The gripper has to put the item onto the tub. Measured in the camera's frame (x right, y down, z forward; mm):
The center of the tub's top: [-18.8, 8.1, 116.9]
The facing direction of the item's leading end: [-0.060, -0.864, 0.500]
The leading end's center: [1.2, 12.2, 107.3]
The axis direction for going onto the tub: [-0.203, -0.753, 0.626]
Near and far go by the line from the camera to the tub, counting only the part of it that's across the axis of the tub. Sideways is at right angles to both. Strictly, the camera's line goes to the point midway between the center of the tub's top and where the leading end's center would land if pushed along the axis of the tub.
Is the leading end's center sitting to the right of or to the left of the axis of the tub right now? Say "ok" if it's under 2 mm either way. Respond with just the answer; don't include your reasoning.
Right

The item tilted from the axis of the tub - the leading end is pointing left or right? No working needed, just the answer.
Right

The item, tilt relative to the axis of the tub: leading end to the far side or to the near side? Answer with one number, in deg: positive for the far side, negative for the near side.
-9

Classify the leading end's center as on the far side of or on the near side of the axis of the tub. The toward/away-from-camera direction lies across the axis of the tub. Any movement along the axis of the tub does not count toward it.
Near side
